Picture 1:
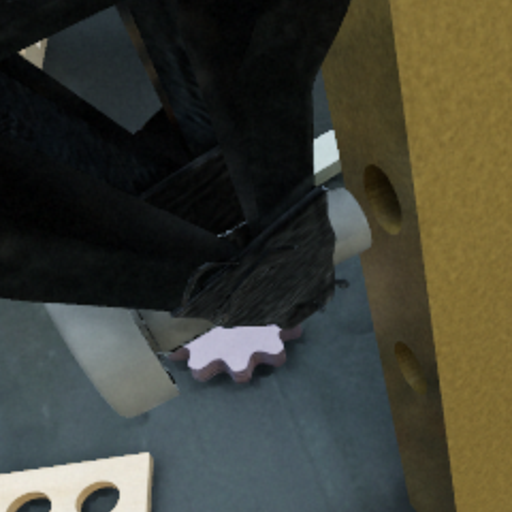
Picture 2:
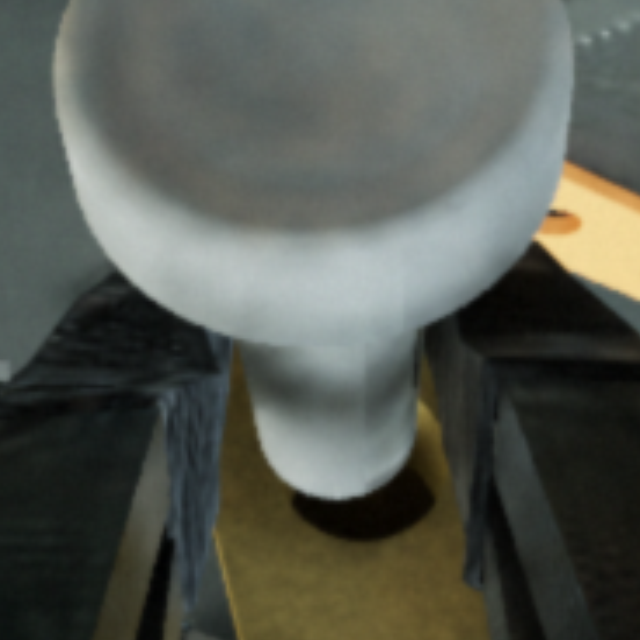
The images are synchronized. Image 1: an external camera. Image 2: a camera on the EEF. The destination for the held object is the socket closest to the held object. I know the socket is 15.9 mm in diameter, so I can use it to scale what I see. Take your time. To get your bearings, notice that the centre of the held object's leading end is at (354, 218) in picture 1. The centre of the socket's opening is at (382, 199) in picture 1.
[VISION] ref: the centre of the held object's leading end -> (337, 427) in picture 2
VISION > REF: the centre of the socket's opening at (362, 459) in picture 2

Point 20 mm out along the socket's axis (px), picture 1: (297, 231)
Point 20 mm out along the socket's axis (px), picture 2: (360, 376)
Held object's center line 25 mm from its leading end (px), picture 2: (327, 286)
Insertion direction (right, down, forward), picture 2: [0.00, 0.51, 0.86]
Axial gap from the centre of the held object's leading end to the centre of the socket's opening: 8.0 mm
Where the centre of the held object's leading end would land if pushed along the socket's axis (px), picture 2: (339, 458)
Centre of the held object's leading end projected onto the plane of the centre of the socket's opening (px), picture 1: (387, 205)
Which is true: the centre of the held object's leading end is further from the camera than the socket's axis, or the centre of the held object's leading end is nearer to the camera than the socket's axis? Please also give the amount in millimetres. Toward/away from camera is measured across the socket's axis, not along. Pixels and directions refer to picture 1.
1.5 mm nearer
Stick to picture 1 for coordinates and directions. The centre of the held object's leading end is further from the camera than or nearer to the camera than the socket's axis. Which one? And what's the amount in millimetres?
1.5 mm nearer
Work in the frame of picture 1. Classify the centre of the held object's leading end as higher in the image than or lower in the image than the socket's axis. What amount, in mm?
1.6 mm lower
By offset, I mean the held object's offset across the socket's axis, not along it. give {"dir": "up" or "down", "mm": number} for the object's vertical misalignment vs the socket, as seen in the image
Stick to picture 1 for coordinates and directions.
{"dir": "down", "mm": 1.6}
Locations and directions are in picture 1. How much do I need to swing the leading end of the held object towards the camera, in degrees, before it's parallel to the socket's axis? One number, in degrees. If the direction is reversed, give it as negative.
-2
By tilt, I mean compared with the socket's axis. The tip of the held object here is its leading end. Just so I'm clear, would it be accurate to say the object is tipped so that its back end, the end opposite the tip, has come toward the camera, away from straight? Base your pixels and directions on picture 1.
No
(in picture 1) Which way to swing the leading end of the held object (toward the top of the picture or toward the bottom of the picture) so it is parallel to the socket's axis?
Down
